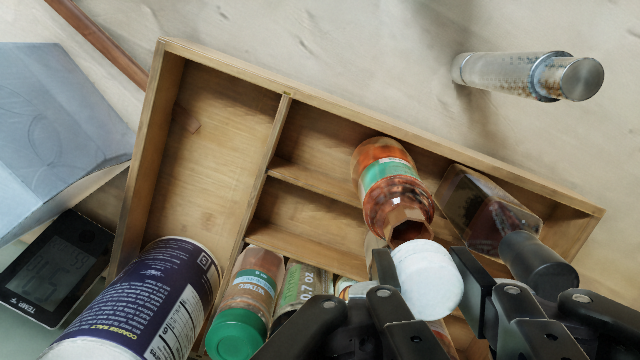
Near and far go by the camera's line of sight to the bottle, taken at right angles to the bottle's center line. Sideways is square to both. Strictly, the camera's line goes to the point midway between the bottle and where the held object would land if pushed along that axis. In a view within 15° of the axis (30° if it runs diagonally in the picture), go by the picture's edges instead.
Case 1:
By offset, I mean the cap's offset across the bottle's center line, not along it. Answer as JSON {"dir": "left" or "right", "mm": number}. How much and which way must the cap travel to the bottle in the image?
{"dir": "right", "mm": 1.9}
